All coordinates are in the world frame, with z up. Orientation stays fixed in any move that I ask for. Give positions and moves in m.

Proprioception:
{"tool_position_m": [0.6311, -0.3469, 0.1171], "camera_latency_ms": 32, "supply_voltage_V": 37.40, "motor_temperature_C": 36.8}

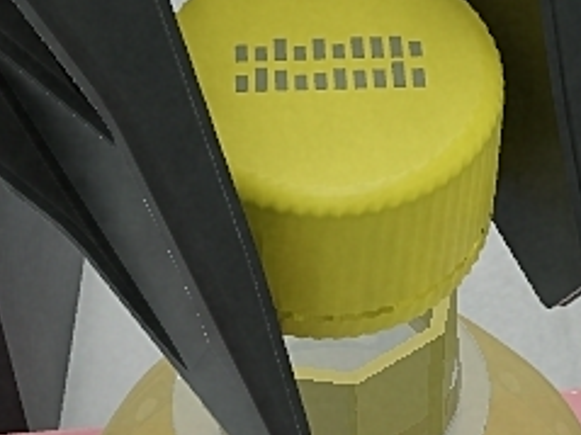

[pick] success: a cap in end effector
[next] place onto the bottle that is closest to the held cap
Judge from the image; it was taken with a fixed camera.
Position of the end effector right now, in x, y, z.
[0.6311, -0.3469, 0.1171]
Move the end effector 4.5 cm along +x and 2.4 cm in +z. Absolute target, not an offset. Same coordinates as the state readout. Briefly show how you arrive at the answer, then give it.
Now at [0.6311, -0.3469, 0.1171]
Move by [0.0450, 0.0000, 0.0240]
x: 0.6311 + 0.0450 = 0.6761
y: -0.3469 + 0.0000 = -0.3469
z: 0.1171 + 0.0240 = 0.1411
Answer: [0.6761, -0.3469, 0.1411]
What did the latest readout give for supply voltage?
37.40 V
